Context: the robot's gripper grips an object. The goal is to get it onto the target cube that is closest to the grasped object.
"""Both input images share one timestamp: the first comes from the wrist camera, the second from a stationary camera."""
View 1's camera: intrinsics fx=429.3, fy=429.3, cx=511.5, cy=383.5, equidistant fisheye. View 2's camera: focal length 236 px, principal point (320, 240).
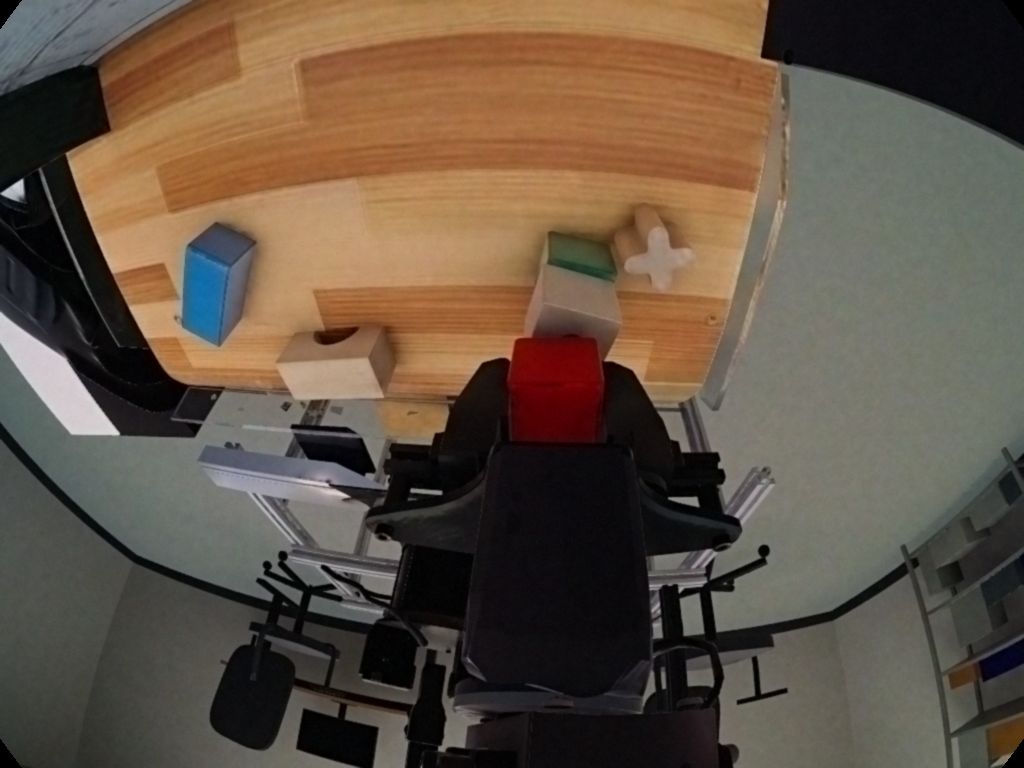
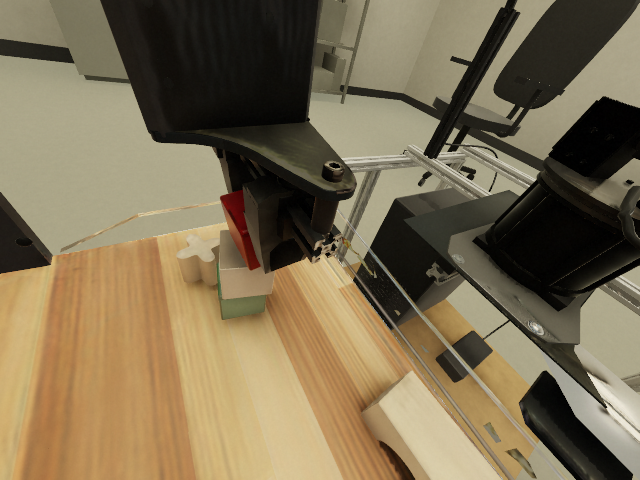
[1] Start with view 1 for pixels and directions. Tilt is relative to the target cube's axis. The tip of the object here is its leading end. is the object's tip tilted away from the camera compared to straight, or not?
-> yes

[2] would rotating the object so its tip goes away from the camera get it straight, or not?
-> no

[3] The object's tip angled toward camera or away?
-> away

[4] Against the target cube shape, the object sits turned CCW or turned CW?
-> CCW

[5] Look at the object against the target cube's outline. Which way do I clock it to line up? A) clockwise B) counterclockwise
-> A

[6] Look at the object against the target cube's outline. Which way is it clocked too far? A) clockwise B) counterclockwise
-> B

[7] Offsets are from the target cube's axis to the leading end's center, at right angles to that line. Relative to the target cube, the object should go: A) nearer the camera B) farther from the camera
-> A

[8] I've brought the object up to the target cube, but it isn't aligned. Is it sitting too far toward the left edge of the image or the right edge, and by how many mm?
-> The left edge, 6.2 mm

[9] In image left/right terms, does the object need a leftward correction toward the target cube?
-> No

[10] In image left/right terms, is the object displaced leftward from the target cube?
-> Yes
